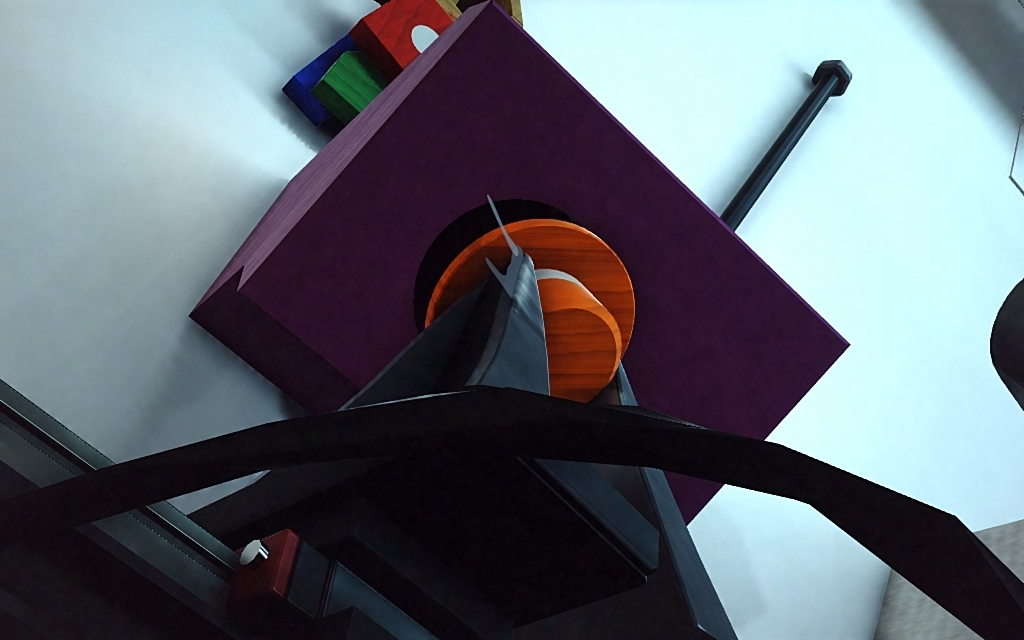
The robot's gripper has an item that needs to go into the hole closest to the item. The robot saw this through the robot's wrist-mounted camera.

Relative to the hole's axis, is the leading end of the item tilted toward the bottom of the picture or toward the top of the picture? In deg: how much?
Up, 12 degrees

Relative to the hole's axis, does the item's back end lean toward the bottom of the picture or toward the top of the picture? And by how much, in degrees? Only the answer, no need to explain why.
Down, 12 degrees

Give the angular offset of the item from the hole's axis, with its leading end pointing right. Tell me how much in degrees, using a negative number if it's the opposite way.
-8

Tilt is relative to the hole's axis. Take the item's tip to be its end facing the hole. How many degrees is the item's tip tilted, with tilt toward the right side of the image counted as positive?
-8°

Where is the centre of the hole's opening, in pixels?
(513, 299)

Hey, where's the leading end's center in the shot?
(529, 320)

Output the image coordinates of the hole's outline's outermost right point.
(611, 296)

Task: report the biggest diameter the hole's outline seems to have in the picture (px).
201 px

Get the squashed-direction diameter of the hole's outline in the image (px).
193 px

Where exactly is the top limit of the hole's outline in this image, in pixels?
(513, 199)

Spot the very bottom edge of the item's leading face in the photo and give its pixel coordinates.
(521, 415)

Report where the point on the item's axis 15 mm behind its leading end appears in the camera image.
(560, 358)

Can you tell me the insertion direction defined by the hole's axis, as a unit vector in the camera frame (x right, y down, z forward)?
[-0.18, -0.21, 0.96]

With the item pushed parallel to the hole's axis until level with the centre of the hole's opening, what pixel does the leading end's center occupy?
(509, 298)

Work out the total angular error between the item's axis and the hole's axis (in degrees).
14 degrees
